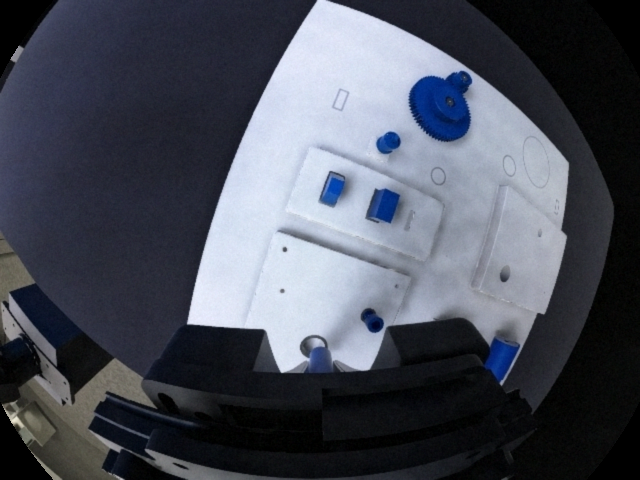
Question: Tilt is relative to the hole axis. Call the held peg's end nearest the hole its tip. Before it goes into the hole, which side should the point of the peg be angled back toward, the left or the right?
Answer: It should be angled back toward the left.
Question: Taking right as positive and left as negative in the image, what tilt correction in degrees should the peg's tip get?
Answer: -4°
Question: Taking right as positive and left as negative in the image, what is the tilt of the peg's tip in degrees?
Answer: 4°
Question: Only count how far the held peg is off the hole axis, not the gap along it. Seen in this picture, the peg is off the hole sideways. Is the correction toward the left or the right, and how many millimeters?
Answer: Toward the left, 3.5 mm
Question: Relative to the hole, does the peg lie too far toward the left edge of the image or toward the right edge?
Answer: It lies too far toward the right edge.
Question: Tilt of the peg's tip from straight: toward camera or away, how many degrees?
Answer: Away, 11°
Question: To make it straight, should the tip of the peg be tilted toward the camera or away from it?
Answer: The tip should be tilted 11° toward the camera.
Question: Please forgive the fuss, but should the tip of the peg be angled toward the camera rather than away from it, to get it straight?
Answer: Yes
